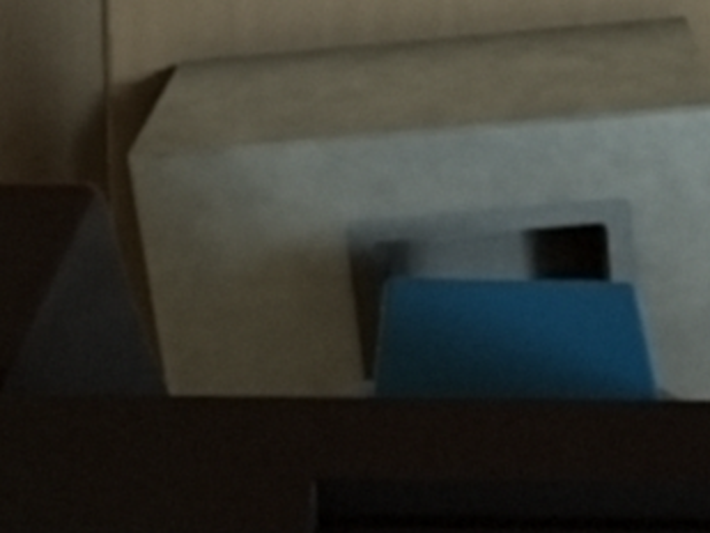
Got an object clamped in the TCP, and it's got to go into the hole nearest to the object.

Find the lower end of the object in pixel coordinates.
(507, 384)
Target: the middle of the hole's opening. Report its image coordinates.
(499, 335)
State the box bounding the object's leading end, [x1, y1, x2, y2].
[384, 273, 636, 489]
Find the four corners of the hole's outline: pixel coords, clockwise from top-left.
(371, 241), (607, 221), (622, 425), (396, 443)
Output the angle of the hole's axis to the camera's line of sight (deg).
33
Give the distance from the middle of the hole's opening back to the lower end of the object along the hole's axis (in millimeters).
24.4
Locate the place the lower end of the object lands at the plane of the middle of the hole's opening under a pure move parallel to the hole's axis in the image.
(502, 276)
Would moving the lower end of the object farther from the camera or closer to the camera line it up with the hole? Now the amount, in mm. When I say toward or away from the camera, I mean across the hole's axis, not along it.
9.2 mm farther
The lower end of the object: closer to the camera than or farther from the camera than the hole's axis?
Closer
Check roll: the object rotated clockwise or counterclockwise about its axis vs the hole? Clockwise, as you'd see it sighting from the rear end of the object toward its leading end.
Clockwise
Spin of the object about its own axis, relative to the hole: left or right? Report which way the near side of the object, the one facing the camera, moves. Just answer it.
Right
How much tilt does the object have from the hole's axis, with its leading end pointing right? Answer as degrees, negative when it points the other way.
0
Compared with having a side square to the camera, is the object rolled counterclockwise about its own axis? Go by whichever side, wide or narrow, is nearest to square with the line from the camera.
No
